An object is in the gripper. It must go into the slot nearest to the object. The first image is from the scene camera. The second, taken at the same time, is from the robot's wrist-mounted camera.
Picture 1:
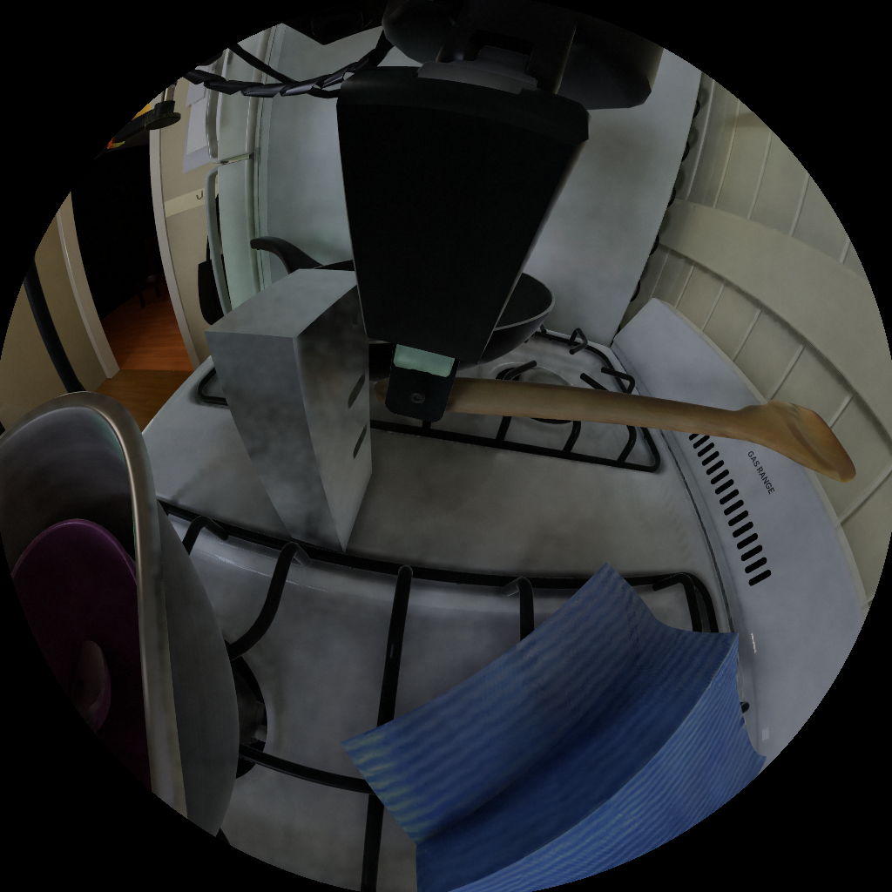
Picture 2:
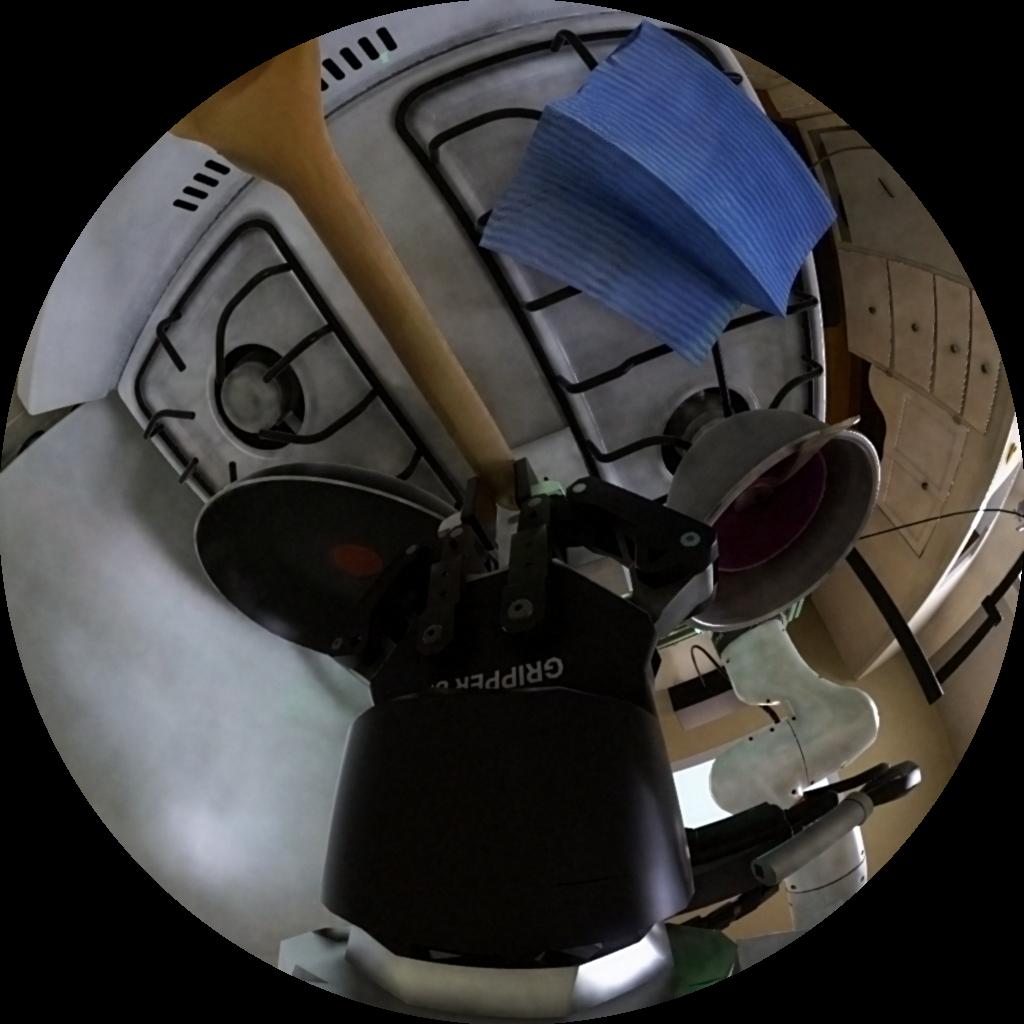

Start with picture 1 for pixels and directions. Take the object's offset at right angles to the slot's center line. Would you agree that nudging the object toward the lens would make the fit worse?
Yes

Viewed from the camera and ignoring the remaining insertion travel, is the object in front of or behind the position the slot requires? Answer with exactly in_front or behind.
in_front

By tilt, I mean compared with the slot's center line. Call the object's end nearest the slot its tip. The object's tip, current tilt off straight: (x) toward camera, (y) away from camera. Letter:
y

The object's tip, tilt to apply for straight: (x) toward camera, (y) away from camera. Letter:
x

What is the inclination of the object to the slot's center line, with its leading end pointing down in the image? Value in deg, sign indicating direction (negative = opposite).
8

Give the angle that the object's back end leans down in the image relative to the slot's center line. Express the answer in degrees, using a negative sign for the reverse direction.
-8

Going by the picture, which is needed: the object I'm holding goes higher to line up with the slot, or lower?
lower

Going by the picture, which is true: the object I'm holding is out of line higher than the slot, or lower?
higher

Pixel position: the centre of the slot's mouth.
(357, 389)

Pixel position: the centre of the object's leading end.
(375, 390)

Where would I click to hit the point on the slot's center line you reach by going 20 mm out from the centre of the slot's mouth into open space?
(401, 397)

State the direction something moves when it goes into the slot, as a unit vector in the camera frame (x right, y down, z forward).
[-0.98, -0.20, -0.01]

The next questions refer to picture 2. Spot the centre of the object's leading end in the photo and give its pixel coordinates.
(518, 506)

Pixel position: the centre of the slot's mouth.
(524, 515)

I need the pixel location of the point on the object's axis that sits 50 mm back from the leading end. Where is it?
(477, 441)

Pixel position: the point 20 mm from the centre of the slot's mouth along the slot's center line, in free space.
(510, 489)

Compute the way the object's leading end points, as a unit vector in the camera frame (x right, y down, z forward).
[0.38, 0.57, 0.73]

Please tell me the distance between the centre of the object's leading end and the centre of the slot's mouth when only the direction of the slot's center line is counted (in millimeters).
9 mm

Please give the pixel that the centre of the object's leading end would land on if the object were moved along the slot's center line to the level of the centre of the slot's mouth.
(524, 517)

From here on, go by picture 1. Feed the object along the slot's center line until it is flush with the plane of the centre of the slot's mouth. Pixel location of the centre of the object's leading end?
(356, 386)
